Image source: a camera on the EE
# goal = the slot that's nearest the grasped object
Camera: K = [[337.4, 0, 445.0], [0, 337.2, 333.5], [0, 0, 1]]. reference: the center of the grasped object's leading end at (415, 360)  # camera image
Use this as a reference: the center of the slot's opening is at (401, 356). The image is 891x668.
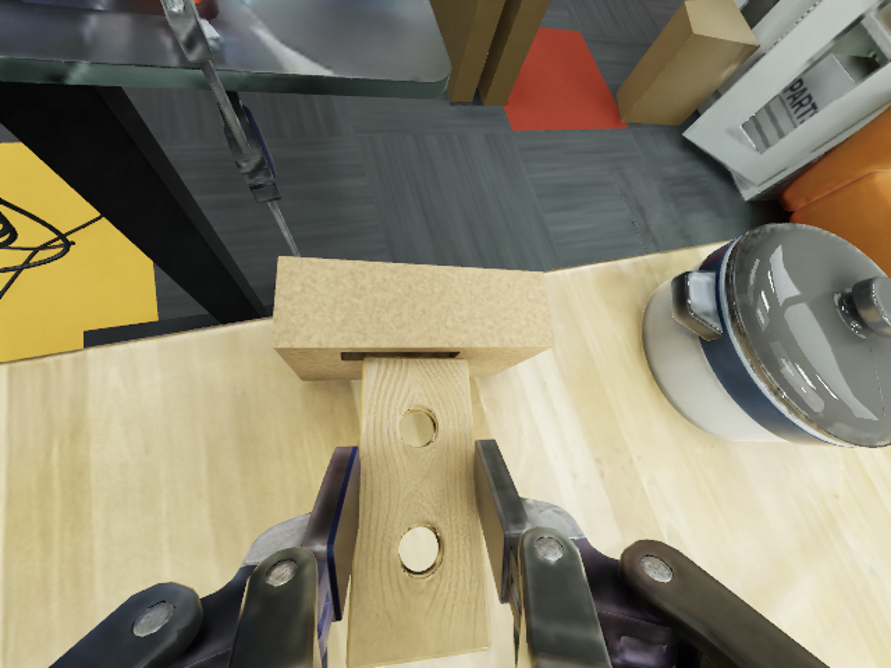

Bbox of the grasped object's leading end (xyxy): [363, 355, 467, 365]
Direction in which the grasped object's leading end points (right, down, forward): [-0.05, -0.90, 0.43]
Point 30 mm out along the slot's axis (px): (403, 435)
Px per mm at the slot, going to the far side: 0.6
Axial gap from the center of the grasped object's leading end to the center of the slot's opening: 2 mm
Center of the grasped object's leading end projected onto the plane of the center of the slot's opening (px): (415, 355)
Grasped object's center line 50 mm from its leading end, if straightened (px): (421, 500)

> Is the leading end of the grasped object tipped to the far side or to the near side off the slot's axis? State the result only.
Far side

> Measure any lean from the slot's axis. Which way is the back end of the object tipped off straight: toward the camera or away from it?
The back end is tipped toward the camera.

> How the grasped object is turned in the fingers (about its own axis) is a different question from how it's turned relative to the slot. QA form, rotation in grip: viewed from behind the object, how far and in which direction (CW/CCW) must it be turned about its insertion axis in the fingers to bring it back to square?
7° CCW

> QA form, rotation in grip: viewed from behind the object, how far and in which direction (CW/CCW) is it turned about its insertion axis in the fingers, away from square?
7° CW

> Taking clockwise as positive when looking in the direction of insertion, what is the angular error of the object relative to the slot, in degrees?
-3°
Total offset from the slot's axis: 6 mm
